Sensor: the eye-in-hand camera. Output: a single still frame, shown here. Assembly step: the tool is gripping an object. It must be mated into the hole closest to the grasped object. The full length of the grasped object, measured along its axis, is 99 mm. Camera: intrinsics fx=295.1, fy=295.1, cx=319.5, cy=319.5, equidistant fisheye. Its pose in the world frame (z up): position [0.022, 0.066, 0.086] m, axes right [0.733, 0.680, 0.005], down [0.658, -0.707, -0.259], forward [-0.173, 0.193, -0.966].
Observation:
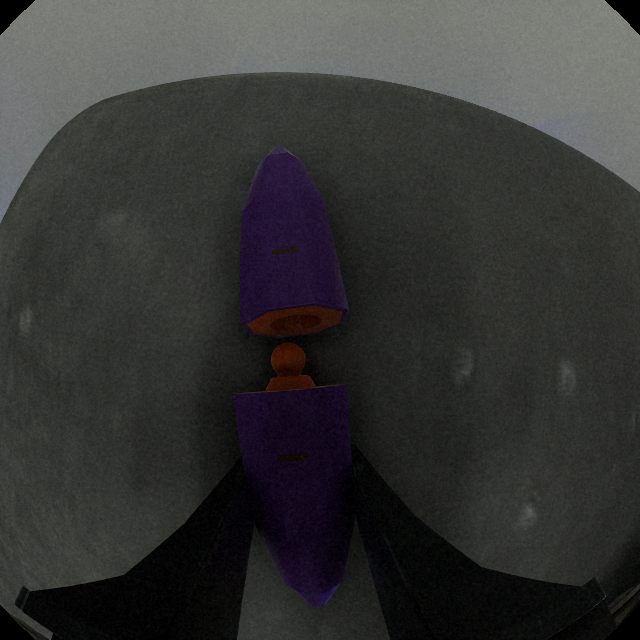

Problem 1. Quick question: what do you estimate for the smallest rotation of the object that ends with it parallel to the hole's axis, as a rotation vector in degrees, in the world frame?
[-2, -3, 2]

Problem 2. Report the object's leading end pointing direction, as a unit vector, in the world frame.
[-0.75, 0.66, 0.05]

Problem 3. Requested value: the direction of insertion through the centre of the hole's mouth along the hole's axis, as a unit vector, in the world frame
[-0.77, 0.64, -0.02]

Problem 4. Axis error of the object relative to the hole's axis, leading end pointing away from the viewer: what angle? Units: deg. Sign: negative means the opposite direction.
-4

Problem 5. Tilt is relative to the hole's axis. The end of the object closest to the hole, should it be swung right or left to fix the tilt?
It should be swung left.

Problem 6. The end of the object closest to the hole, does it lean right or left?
It leans right.
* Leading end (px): (286, 342)
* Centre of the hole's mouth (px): (295, 323)
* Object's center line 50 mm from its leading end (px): (302, 493)
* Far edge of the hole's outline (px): (296, 329)
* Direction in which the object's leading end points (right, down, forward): [-0.10, -0.97, 0.21]
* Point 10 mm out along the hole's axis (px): (299, 353)
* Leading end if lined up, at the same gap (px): (298, 341)
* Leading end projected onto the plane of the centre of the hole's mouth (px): (284, 324)
